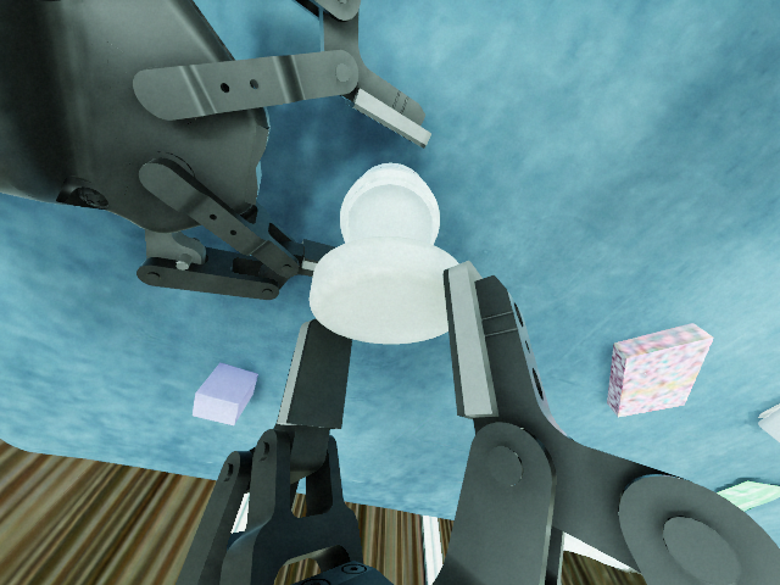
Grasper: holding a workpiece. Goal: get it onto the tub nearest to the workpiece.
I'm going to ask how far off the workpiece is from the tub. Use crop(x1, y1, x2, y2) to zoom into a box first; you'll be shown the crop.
crop(190, 80, 510, 400)
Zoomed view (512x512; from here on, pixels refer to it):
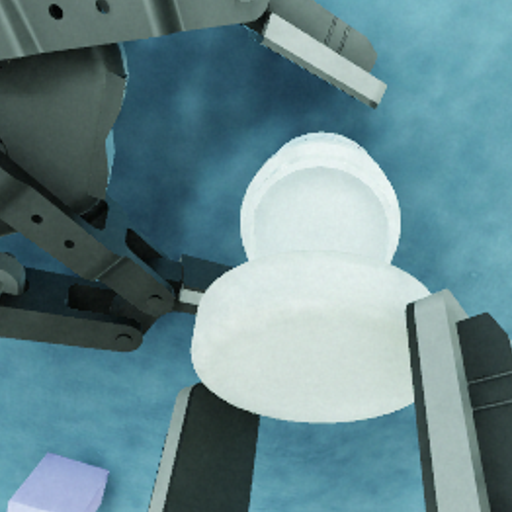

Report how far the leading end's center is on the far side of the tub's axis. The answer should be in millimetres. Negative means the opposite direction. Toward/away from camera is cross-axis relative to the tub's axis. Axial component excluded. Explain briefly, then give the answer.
Leading end at (318, 334), tub at (319, 241)
Gap along the axis ≈ 32.9 mm
Pushed straight on, it lands at (320, 277)
Its miss has a component of 35.8 px away from the camera
Scale that way ≈ 3.2 px/mm
Offset = 35.8 / 3.2 = 11.2 mm
=> 11.2

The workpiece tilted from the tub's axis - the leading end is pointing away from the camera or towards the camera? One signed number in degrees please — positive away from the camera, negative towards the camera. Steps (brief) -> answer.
If it were straight, the workpiece would be seen about 32° from end-on
It's seen about 57° from end-on
Its rear end leans 57 - 32 = 25° away from the camera, so its leading end points towards the camera
=> -25

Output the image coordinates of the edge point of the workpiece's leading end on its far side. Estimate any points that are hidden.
(316, 386)

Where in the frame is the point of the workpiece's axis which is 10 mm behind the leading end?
(317, 371)

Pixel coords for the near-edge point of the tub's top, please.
(322, 158)

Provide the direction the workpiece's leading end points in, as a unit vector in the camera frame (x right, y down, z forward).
[0.02, -0.84, 0.54]

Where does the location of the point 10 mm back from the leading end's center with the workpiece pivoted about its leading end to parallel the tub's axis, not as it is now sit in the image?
(317, 358)

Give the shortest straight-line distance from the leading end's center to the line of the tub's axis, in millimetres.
11.2
